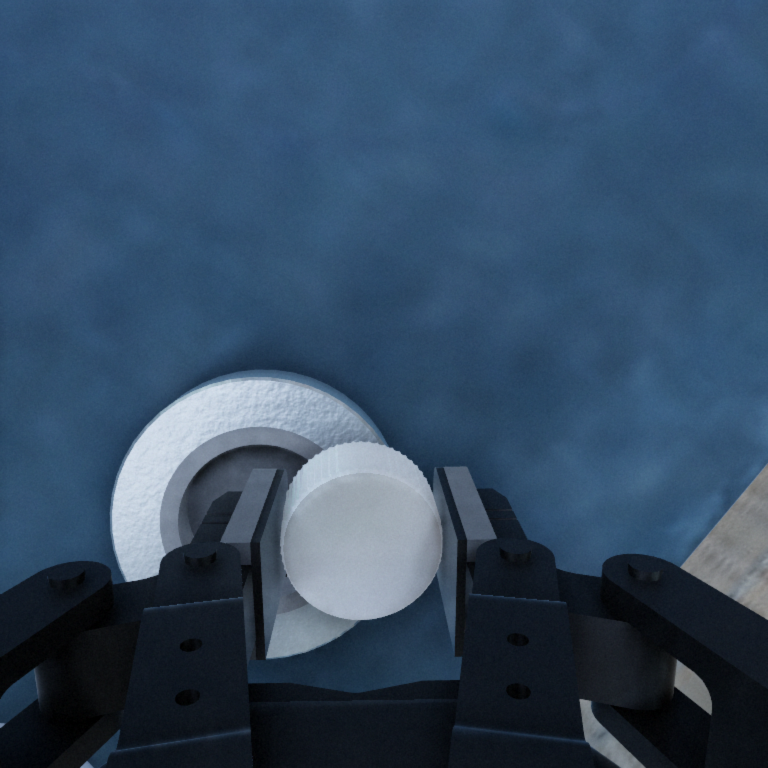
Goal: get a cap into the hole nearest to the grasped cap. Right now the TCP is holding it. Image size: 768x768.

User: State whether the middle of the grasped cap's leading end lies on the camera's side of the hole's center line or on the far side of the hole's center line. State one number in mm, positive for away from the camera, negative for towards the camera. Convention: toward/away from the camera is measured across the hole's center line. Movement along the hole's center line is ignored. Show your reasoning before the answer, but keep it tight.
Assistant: Leading end at [359, 513], hole at [260, 523]
Gap along the axis ≈ 7.3 mm
Pushed straight in, it lands at [358, 502]
Its miss has a component of 28.5 px towards the camera
Scale that way ≈ 4.28 px/mm
Offset = 28.5 / 4.28 = 6.7 mm
=> -6.7
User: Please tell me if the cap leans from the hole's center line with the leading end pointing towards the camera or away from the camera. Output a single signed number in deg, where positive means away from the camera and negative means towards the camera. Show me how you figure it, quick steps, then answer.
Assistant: If it were straight, the cap would be seen about 19° from end-on
It's seen about 23° from end-on
Its back end leans 23 - 19 = 4° away from the camera, so its leading end points towards the camera
=> -4
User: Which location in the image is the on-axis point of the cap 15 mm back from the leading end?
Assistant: [362, 543]
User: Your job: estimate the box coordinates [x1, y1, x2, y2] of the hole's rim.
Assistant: [178, 444, 340, 599]
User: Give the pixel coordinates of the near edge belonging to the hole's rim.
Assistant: [267, 444]
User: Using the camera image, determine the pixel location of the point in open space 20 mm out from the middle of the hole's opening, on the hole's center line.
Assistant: [250, 557]
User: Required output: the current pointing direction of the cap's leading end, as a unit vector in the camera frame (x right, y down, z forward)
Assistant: [-0.07, -0.21, 0.97]
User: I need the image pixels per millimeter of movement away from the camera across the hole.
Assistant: 4.3
